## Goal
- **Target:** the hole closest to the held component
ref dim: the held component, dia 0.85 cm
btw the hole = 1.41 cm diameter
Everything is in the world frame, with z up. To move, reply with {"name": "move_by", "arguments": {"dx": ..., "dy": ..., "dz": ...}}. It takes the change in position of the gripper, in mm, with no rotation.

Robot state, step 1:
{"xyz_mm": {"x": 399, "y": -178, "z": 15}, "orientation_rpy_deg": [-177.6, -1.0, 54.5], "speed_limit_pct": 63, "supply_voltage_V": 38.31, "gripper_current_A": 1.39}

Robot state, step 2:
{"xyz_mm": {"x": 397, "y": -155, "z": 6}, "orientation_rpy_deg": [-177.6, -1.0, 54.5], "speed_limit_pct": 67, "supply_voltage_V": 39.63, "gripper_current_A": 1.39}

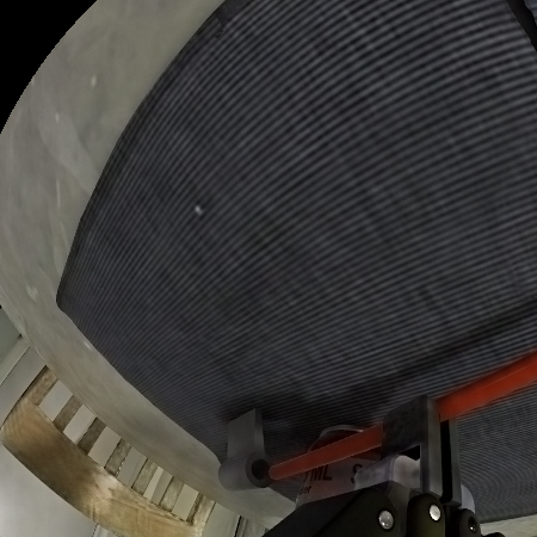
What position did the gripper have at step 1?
{"x": 399, "y": -178, "z": 15}
